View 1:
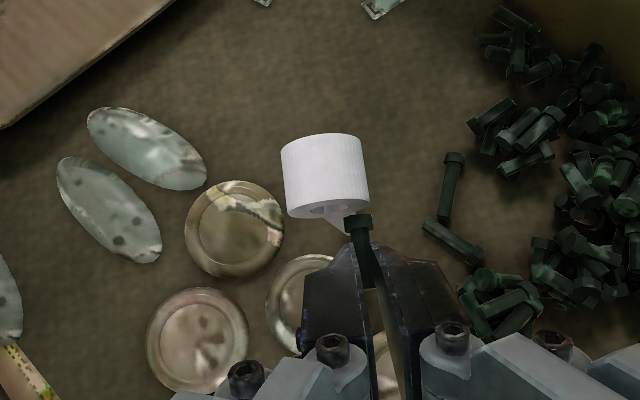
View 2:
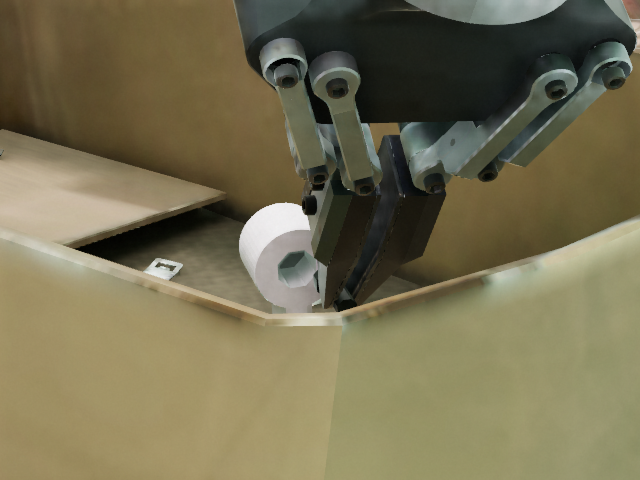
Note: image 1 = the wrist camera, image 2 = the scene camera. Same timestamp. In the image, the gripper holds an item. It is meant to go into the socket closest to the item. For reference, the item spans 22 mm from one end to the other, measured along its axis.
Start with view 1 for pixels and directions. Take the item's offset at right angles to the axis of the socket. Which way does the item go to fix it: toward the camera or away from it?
Toward the camera, 1.8 mm.
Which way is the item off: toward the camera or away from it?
Away from the camera, 1.8 mm.
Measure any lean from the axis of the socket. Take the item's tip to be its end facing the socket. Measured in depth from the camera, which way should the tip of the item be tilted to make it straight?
Toward the camera
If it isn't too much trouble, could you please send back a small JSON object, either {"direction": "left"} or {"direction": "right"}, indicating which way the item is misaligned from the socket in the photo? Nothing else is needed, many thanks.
{"direction": "right"}
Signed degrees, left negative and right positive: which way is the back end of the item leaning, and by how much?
-2°
